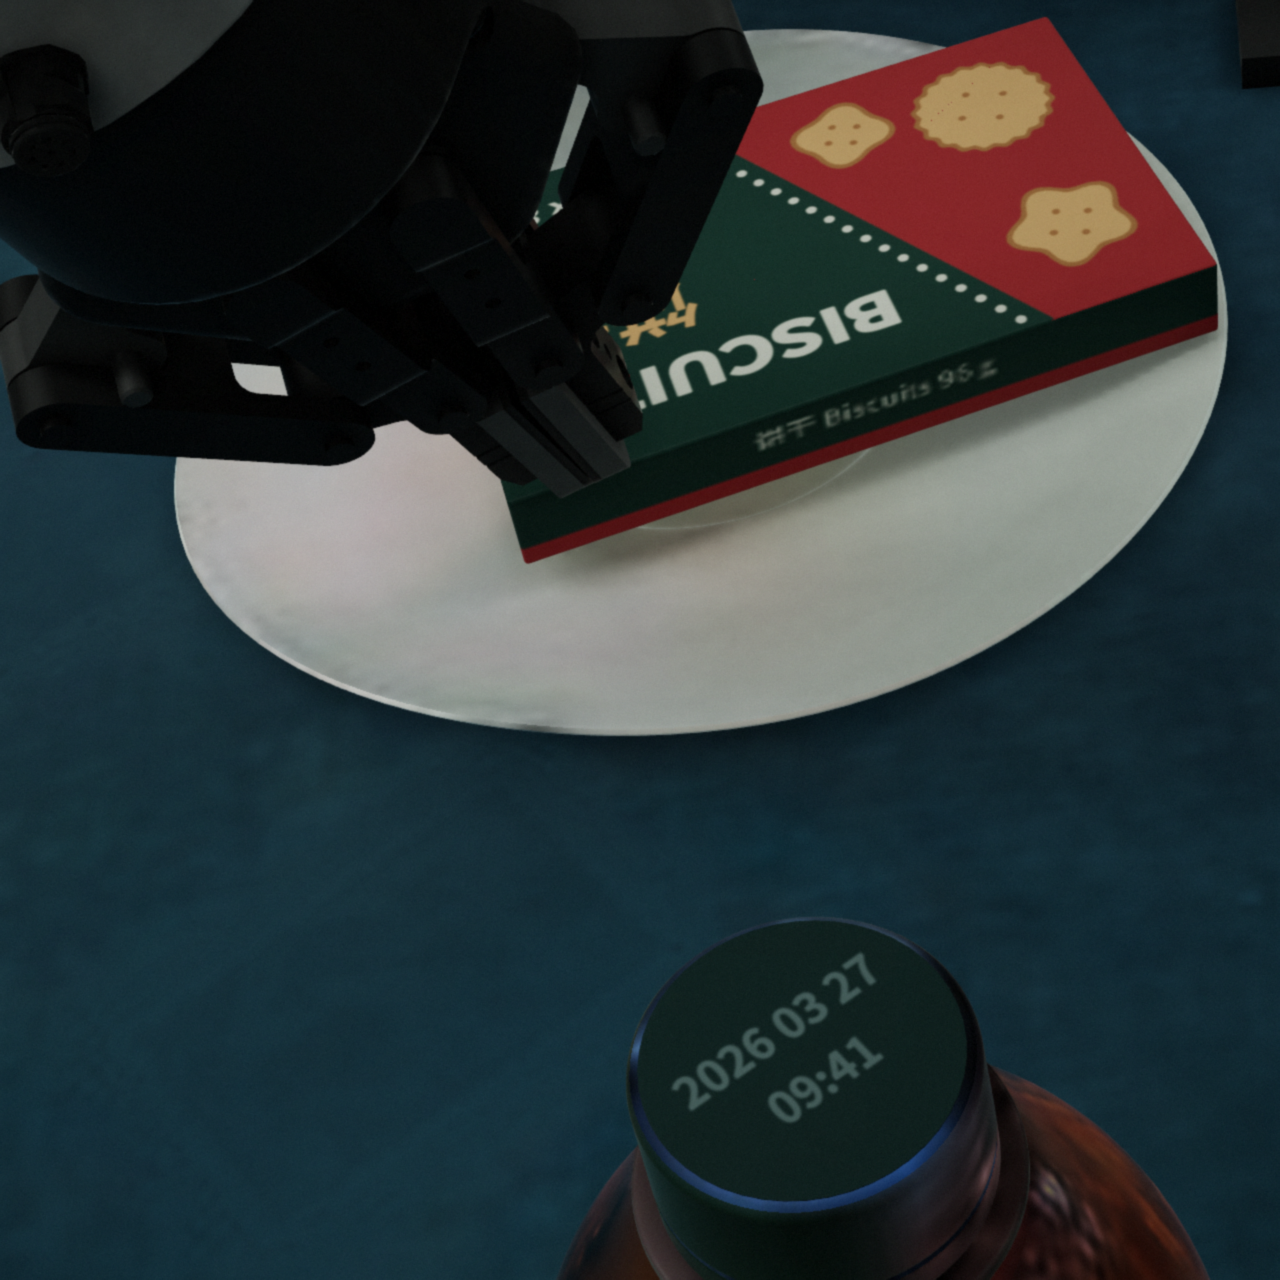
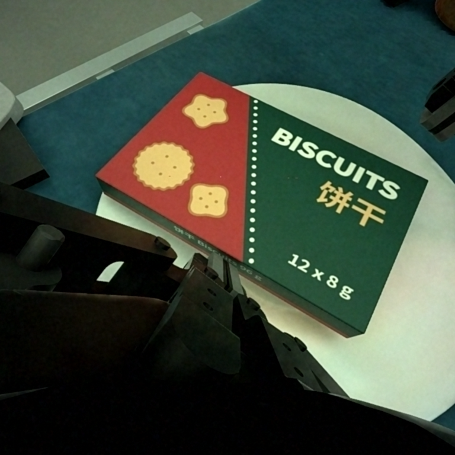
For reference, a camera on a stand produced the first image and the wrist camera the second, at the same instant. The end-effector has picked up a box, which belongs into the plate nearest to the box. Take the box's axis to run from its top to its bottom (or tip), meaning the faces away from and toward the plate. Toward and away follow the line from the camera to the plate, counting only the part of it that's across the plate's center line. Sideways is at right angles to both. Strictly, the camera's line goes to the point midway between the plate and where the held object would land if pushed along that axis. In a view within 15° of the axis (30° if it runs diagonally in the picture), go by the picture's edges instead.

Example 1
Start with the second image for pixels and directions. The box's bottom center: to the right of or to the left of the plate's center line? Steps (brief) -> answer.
Bottom at (264, 195), plate at (301, 227)
Gap along the axis ≈ 2.8 mm
Pushed straight in, it lands at (263, 197)
Its miss has a component of 47.4 px left
Scale that way ≈ 1.84 px/mm
Offset = 47.4 / 1.84 = 25.8 mm
Answer: Left
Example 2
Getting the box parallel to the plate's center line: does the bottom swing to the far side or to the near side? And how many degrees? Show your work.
If it were straight, the box would be seen about 33° from end-on
It's seen about 34° from end-on
Its top leans 34 - 33 = 1° to the far side, so its bottom points to the near side
Answer: Far side, 1 degree
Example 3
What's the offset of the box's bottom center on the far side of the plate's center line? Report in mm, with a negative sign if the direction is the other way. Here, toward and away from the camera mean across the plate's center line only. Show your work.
The second image: bottom at (264, 195), plate at (301, 227)
The first image: bottom at (806, 306), plate at (681, 341)
Let g be the gap along the axis, d the offset away from the second image's camera, and s the offset to the right in the second image
s ≈ -25.8 mm
In the second image it looks 3.3 mm out along the axis: 0.51 g + 0.85 d + 0.12 s = 3.3
In the first image it looks 1.3 mm out along the axis: 0.77 g - 0.63 d - 0.11 s = 1.3
Solving: g = 2.8 mm, d = 5.9 mm
Answer: 5.9
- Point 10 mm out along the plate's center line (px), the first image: (673, 304)
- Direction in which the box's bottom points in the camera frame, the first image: [0.17, 0.67, 0.73]
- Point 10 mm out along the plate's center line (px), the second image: (307, 219)
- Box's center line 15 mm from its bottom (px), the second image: (270, 180)
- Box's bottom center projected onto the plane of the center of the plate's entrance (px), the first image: (808, 316)
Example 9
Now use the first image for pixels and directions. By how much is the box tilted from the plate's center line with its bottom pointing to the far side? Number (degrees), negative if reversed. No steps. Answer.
1
